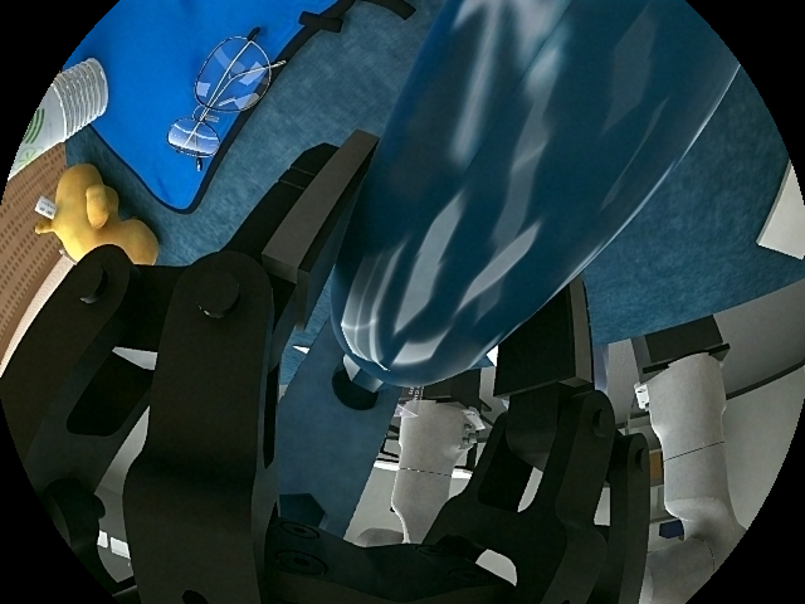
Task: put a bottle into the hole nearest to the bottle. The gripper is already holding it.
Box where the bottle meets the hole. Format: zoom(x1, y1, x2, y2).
zoom(270, 140, 600, 470)
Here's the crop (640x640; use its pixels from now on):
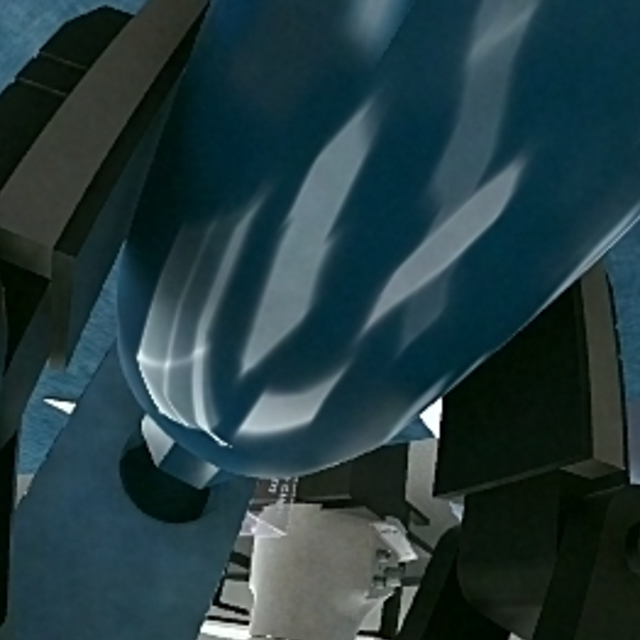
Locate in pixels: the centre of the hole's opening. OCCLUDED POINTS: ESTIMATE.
[176, 467]
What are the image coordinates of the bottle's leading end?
[198, 433]
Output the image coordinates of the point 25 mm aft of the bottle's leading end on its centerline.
[248, 363]
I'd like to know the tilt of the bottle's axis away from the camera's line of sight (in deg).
30.1
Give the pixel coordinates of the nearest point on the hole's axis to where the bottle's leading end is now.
[190, 449]
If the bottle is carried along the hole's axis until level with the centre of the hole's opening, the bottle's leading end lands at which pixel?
[183, 453]
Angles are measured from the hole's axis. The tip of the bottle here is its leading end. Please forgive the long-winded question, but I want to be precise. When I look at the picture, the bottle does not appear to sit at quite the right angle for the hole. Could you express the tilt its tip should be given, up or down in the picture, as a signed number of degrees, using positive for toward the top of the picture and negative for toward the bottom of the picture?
+5.2°
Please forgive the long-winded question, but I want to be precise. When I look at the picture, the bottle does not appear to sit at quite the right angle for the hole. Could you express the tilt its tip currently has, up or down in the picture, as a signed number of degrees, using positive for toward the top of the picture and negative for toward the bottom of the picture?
-5.2°
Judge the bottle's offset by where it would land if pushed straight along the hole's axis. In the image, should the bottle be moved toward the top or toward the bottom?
Bottom
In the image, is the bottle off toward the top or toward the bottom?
Top
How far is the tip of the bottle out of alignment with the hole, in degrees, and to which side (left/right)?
2.6 degrees, left
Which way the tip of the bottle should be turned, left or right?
It should be turned to the right.
